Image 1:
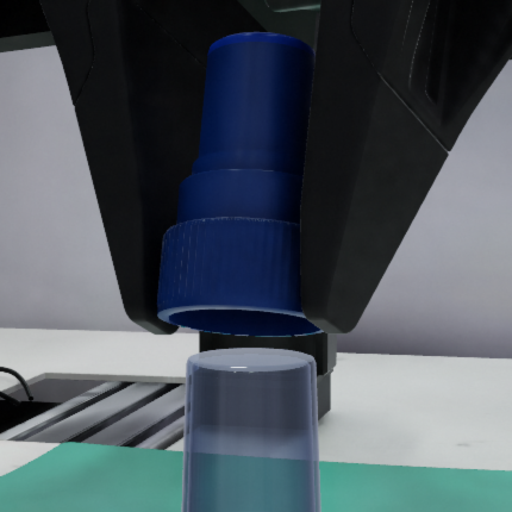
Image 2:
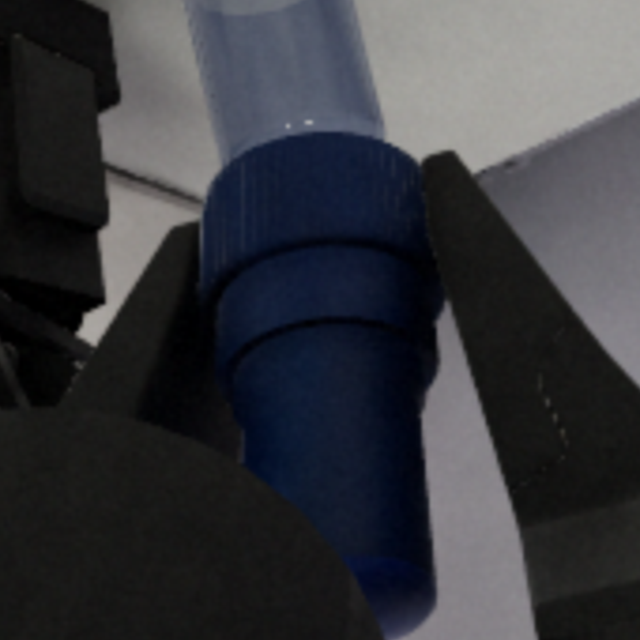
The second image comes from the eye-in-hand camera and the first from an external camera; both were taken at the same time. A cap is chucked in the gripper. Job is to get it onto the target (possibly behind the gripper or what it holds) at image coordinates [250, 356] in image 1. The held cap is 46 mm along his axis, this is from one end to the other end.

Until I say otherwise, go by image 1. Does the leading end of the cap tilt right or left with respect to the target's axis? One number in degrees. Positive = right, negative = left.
-4

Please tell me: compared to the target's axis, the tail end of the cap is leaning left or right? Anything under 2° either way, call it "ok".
Right

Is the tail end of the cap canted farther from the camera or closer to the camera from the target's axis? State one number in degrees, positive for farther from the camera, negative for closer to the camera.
17

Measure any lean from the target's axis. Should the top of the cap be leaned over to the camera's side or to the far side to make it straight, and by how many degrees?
To the camera's side, 17 degrees.

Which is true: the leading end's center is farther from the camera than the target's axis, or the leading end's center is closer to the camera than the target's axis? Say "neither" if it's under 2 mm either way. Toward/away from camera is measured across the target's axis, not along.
neither

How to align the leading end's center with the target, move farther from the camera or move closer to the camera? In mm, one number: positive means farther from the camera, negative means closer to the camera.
1

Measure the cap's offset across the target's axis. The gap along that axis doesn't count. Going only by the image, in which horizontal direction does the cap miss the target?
Leftward

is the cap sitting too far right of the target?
no
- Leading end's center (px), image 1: (245, 323)
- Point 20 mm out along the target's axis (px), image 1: (250, 230)
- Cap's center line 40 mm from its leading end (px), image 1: (260, 79)
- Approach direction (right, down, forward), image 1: [0.01, 0.99, 0.14]
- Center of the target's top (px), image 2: (306, 159)
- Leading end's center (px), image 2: (319, 206)
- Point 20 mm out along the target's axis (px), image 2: (344, 321)
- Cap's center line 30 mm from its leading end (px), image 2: (333, 453)
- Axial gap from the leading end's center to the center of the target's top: 6 mm
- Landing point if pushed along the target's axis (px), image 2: (309, 164)
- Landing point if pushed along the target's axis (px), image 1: (245, 357)

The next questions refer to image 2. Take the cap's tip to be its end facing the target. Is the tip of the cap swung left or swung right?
It's swung right.

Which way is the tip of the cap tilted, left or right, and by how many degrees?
Right, 8 degrees

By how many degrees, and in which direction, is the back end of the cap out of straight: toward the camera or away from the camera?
15°, toward the camera
